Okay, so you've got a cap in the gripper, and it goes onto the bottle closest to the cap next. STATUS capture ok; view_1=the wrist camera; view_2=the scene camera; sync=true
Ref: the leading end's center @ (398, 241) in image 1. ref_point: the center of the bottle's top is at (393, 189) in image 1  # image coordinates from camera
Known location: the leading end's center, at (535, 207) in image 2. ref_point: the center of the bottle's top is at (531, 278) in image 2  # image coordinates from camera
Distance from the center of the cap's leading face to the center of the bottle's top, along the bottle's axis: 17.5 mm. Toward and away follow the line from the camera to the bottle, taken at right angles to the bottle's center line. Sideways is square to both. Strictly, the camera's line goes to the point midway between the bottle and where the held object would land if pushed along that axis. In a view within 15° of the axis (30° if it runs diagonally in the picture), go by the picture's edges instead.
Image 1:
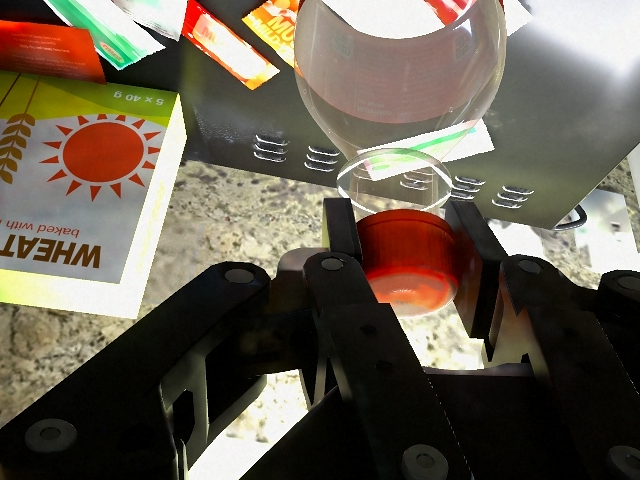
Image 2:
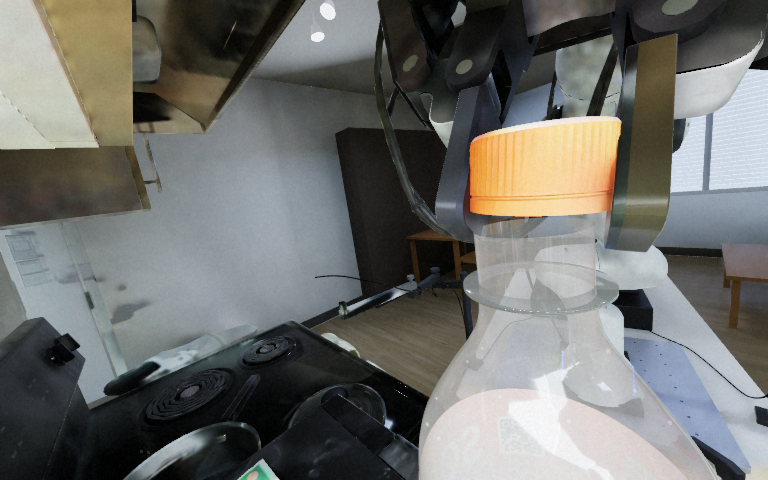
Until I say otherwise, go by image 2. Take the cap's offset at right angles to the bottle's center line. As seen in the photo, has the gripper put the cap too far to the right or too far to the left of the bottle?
It has put it too far to the right.
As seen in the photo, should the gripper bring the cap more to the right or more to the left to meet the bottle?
It should bring it more to the left.
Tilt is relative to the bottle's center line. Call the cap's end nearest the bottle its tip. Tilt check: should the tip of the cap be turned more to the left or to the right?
right
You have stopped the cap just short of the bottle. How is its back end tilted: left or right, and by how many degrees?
Right, 4°
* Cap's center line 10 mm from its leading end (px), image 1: (400, 273)
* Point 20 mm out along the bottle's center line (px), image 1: (392, 248)
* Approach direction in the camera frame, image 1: [0.08, -0.84, 0.53]
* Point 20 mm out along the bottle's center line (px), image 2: (527, 197)
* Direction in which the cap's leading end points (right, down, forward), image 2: [0.08, 0.98, 0.20]
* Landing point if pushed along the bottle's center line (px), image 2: (539, 278)
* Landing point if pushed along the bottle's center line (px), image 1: (399, 189)
